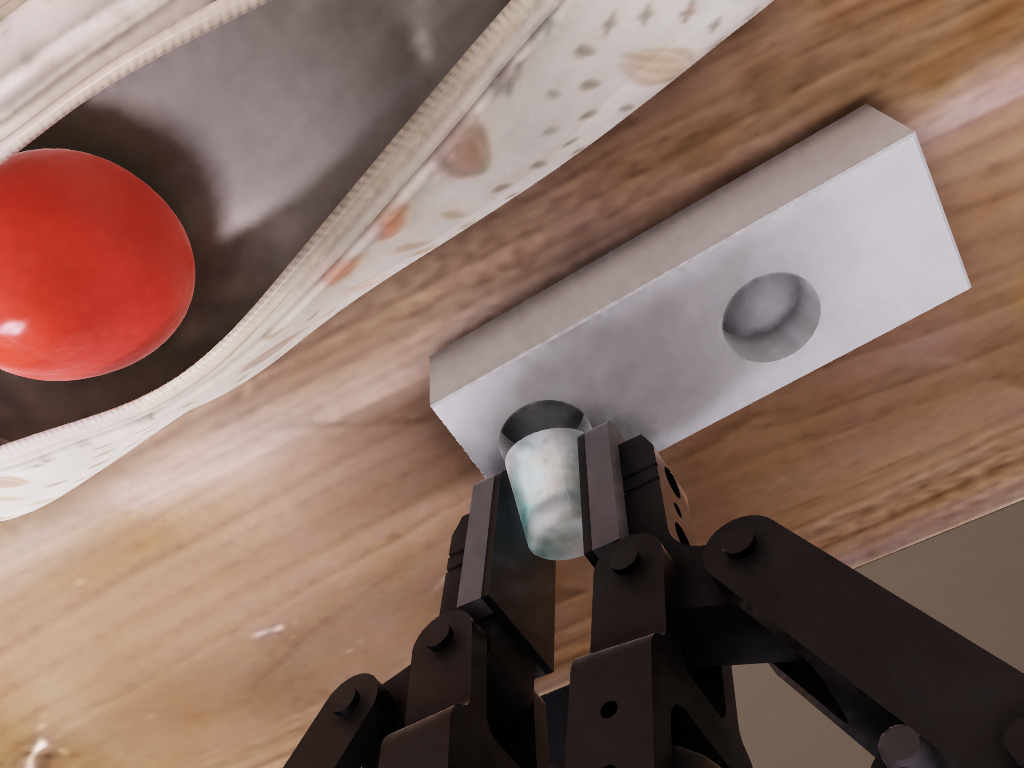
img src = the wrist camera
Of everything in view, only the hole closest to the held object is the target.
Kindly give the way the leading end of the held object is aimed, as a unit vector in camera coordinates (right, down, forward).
[-0.17, -0.76, 0.62]
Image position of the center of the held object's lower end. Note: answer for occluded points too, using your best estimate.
(549, 455)
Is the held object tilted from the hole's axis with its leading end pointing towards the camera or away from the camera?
Towards
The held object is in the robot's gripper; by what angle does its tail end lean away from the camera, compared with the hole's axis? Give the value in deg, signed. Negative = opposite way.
+21.5
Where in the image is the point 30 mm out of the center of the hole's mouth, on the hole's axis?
(564, 531)
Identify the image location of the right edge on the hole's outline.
(592, 431)
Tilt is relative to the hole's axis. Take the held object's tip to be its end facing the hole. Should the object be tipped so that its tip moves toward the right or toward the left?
Its tip should move toward the right.
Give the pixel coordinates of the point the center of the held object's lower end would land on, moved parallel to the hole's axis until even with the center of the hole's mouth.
(546, 440)
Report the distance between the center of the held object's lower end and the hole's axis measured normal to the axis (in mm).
0.1
